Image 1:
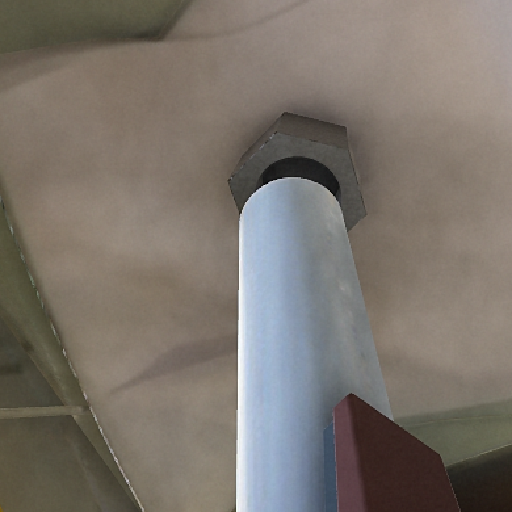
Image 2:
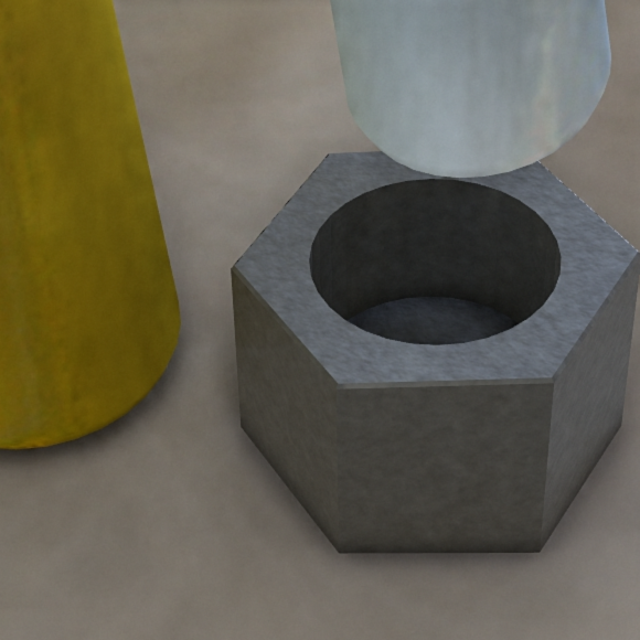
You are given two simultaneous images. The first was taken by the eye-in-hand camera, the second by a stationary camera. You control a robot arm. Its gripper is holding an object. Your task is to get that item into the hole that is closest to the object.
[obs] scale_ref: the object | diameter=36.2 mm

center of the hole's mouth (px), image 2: (434, 258)
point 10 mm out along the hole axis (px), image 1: (296, 207)
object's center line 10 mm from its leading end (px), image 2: (471, 37)
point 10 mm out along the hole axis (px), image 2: (435, 208)
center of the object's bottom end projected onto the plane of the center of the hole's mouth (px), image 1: (297, 185)
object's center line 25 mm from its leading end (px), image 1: (295, 261)
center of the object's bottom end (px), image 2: (479, 90)
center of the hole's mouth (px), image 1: (297, 198)

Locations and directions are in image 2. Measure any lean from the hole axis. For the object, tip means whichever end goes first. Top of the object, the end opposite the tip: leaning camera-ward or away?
Camera-ward
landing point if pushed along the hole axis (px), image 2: (471, 263)
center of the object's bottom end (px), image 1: (291, 218)

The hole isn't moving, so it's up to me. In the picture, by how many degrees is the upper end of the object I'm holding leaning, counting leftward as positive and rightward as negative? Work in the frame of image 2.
8°

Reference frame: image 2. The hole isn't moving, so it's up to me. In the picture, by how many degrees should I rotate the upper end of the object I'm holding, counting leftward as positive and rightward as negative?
-8°
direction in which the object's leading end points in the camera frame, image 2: [0.25, 0.61, 0.75]

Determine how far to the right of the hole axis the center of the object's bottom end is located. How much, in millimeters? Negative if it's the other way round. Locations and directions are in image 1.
-1.2
